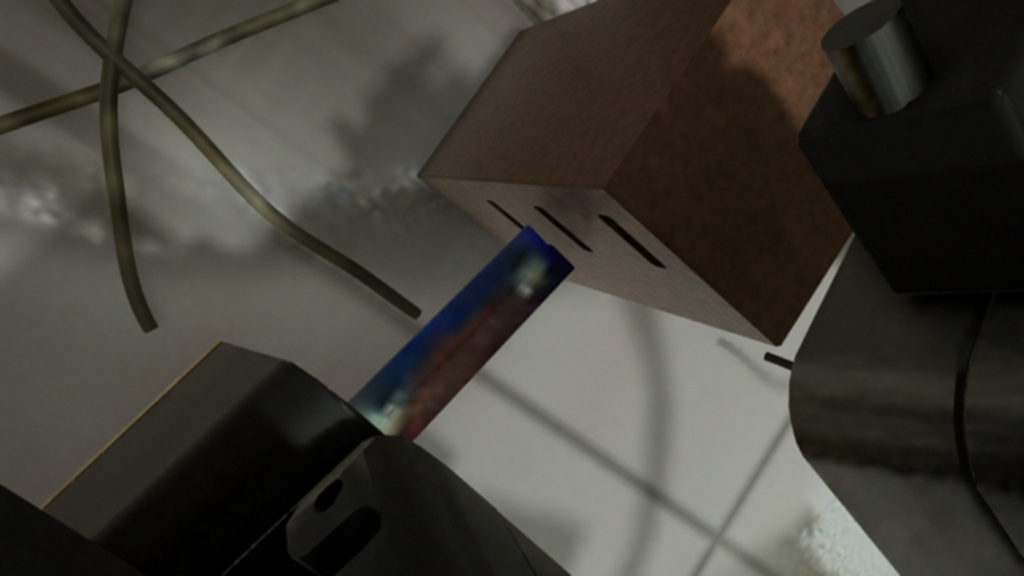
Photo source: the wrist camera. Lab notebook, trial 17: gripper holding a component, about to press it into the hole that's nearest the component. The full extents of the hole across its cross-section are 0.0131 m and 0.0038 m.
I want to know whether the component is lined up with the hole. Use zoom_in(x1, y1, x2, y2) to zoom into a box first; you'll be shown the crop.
zoom_in(370, 140, 720, 490)
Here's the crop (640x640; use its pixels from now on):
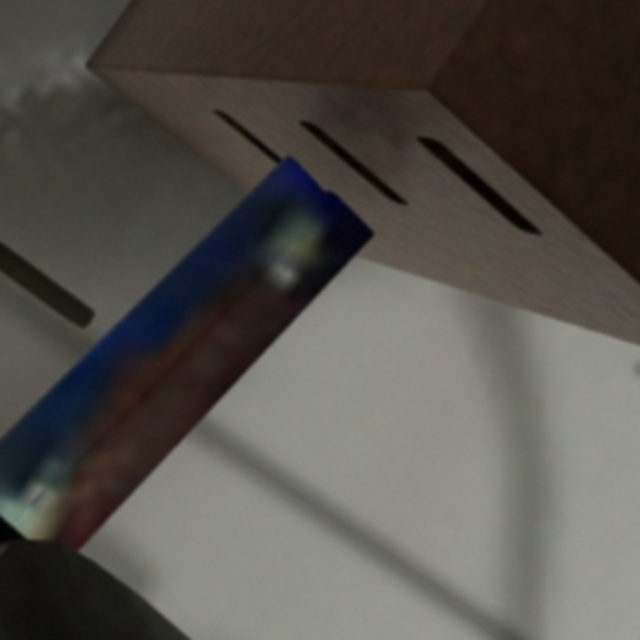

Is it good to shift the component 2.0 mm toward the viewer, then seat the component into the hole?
No. Tilt the component's rear end 10° to the right, pivoting on its leading end. Roll it 8° clockwise, as seen from its rear end. Then make that move, and guide it straight in.
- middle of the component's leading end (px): (333, 192)
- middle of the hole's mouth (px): (354, 163)
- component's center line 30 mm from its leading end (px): (106, 427)
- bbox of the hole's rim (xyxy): [294, 120, 413, 207]
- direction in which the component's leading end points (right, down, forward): [0.69, -0.72, 0.08]
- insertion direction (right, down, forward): [0.56, -0.82, 0.11]
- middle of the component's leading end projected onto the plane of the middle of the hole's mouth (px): (351, 167)
